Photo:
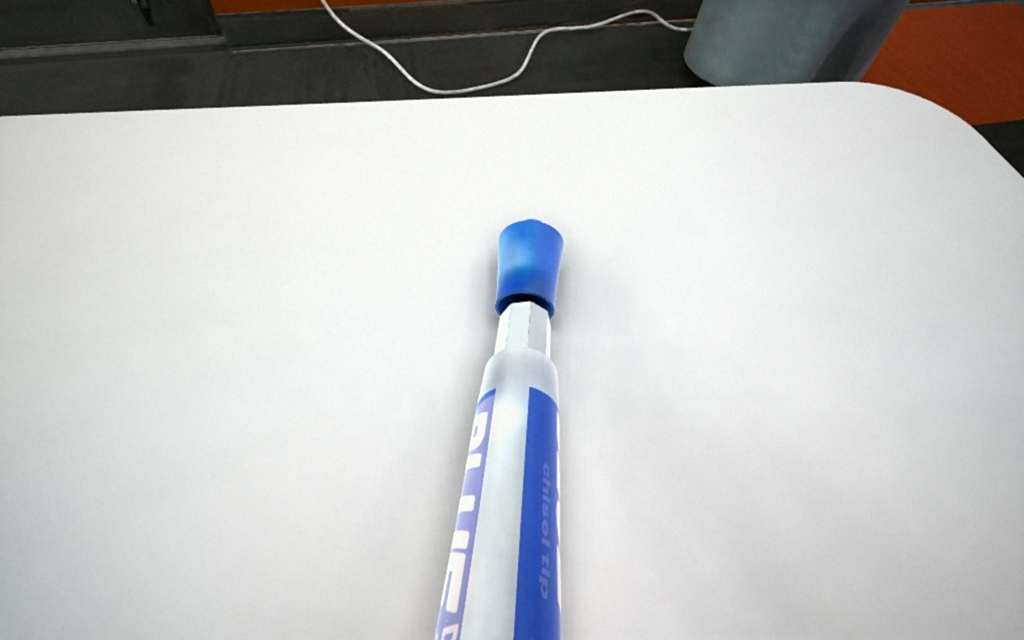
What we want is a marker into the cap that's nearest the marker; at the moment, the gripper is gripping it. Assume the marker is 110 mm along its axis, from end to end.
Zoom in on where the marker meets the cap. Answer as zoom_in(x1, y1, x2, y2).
zoom_in(380, 210, 650, 480)
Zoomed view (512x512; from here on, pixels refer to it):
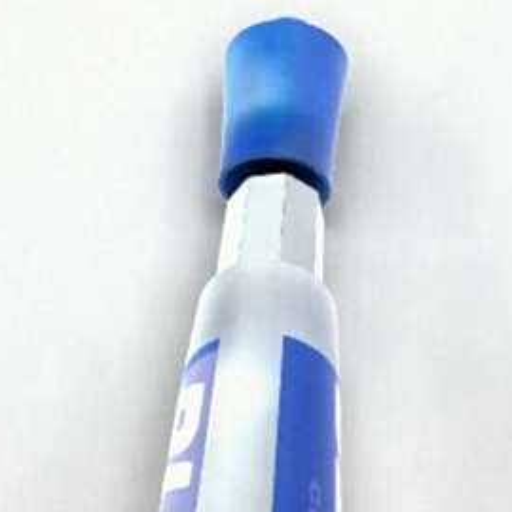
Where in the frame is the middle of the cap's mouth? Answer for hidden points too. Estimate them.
(274, 188)
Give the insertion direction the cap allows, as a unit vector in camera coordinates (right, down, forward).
[0.09, -0.83, 0.55]
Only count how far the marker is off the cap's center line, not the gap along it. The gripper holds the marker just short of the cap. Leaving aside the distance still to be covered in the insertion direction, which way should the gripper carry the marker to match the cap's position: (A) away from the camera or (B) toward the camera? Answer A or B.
A
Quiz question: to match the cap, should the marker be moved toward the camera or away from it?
Away from it
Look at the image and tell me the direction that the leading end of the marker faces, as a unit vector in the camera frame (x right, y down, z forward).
[0.08, -0.61, 0.79]
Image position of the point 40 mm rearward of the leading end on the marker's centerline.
(254, 458)
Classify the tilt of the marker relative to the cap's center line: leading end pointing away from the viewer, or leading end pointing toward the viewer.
Away
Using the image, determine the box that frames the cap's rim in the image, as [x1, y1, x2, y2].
[224, 157, 325, 216]
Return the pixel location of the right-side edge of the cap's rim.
(325, 193)
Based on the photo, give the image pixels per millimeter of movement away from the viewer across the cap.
4.1
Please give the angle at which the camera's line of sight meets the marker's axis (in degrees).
38°
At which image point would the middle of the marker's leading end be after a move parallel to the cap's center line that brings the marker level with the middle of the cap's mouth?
(279, 177)
